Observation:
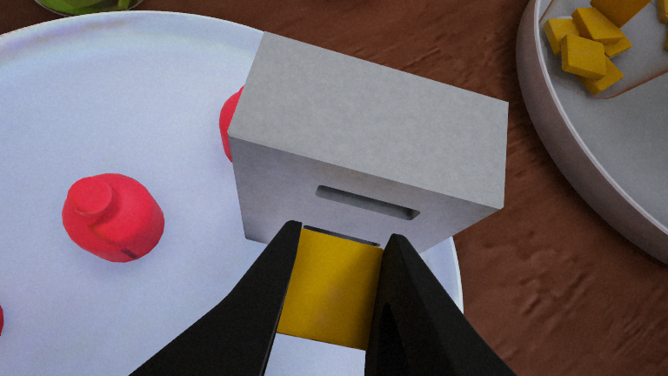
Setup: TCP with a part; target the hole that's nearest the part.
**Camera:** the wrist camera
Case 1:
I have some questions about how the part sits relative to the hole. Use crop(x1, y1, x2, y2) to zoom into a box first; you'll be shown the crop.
crop(180, 106, 450, 376)
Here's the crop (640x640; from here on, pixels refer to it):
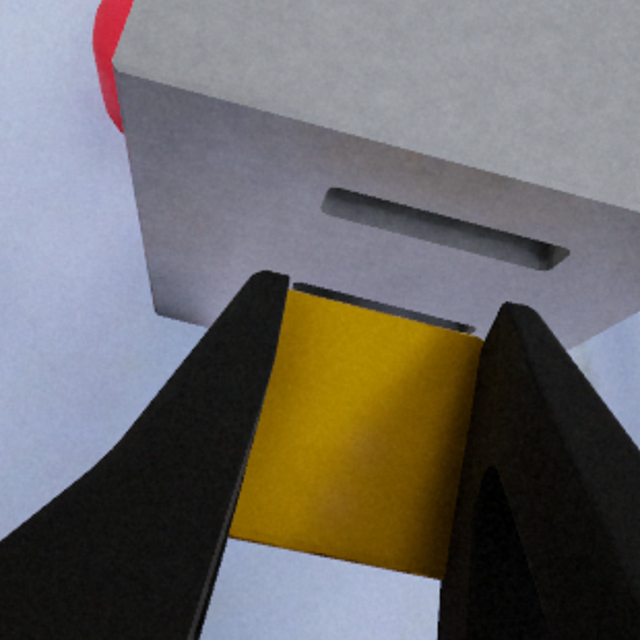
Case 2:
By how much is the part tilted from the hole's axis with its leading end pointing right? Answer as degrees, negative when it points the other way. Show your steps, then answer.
Leading end at [380, 315]
20 mm back along its center line: [339, 526]
If it were straight, that would be at [335, 525]
The difference has a component of 3.3 px right
At about 10.96 px/mm, that's 3.3 / 10.96 = 0.3 mm
Its tail end leans asin(0.3 / 20) = 1° that way, so its leading end points left
Answer: -1
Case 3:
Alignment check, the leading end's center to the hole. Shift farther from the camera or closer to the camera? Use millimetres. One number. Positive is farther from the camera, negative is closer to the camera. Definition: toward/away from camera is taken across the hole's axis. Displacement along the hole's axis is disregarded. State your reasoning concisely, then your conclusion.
Leading end at [380, 315], hole at [443, 230]
Gap along the axis ≈ 10.2 mm
Pushed straight in, it lands at [400, 221]
Its miss has a component of 0.4 px closer to the camera
Scale that way ≈ 3.55 px/mm
Offset = 0.4 / 3.55 = 0.1 mm
Answer: +0.1
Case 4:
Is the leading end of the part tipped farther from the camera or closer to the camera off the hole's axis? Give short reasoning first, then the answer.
If it were straight, the part would be seen about 74° from end-on
It's seen about 78° from end-on
Its tail end leans 78 - 74 = 4° farther from the camera, so its leading end points closer to the camera
Answer: closer
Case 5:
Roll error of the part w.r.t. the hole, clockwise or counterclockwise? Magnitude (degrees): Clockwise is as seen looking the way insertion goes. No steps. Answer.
clockwise, 6°
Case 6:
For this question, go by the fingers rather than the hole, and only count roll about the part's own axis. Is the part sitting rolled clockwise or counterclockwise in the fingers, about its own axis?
clockwise
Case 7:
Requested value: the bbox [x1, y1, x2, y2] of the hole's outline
[318, 184, 575, 272]
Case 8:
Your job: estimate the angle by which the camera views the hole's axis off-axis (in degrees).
69°
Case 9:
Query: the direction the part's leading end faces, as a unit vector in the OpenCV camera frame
[0.19, -0.93, 0.32]
